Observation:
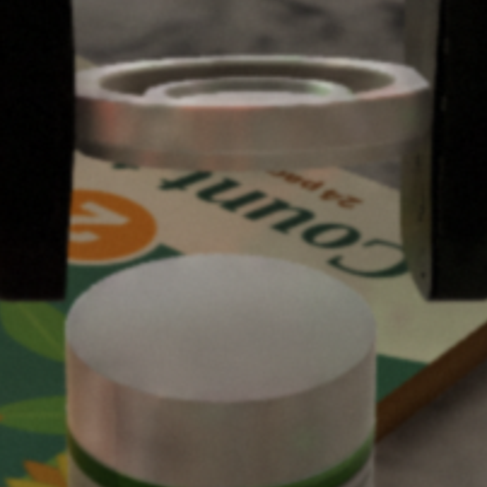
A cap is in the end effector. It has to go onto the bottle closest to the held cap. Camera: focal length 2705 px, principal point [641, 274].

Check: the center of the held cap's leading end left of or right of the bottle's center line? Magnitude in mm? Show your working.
Leading end at [249, 143], bottle at [223, 323]
Gap along the axis ≈ 19.8 mm
Pushed straight on, it lands at [245, 334]
Its miss has a component of 23.1 px right
Scale that way ≈ 10.78 px/mm
Offset = 23.1 / 10.78 = 2.1 mm
Answer: 2.1 mm right

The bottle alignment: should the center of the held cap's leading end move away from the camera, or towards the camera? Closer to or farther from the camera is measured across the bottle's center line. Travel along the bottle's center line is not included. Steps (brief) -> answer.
Leading end at [249, 143], bottle at [223, 323]
Gap along the axis ≈ 19.8 mm
Pushed straight on, it lands at [245, 334]
Its miss has a component of 11.0 px towards the camera
Scale that way ≈ 5.25 px/mm
Offset = 11.0 / 5.25 = 2.1 mm
Answer: Away

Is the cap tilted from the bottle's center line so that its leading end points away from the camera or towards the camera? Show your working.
If it were straight, the cap would be seen about 64° from end-on
It's seen about 81° from end-on
Its back end leans 81 - 64 = 17° away from the camera, so its leading end points towards the camera
Answer: Towards

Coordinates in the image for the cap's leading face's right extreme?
[425, 141]

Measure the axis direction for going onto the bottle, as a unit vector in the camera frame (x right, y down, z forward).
[-0.08, 0.88, 0.47]

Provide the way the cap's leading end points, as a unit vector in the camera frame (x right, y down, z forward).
[-0.01, 0.98, 0.21]
